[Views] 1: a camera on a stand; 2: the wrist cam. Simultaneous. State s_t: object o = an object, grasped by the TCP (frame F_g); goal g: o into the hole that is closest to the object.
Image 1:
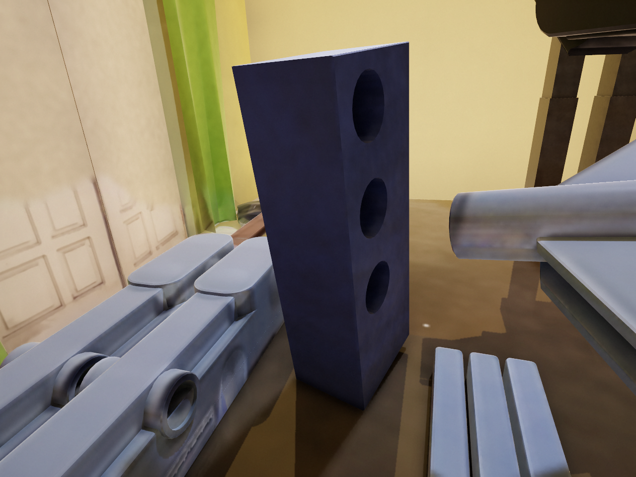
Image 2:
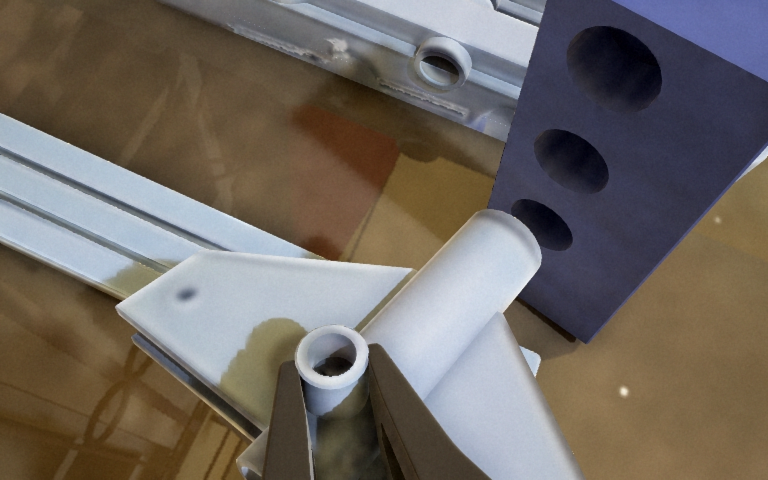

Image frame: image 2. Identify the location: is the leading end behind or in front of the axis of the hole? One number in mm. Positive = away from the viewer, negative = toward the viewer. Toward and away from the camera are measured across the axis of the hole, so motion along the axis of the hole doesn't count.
2

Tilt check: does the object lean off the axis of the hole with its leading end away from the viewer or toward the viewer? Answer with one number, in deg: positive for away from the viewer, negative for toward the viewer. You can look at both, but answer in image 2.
11

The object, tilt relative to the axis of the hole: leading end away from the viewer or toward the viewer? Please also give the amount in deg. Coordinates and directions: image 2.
away, 11°
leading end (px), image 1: [459, 225]
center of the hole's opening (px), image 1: [374, 208]
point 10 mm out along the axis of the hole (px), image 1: [398, 211]
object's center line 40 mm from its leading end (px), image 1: [605, 223]
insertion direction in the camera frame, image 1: [-0.83, -0.18, 0.53]
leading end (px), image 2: [504, 242]
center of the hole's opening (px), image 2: [570, 162]
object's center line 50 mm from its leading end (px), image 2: [392, 369]
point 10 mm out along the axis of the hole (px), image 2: [551, 185]
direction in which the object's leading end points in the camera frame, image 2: [0.62, -0.59, 0.52]
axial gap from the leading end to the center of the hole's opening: 32 mm
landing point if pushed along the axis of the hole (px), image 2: [567, 165]
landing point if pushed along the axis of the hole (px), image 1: [374, 213]
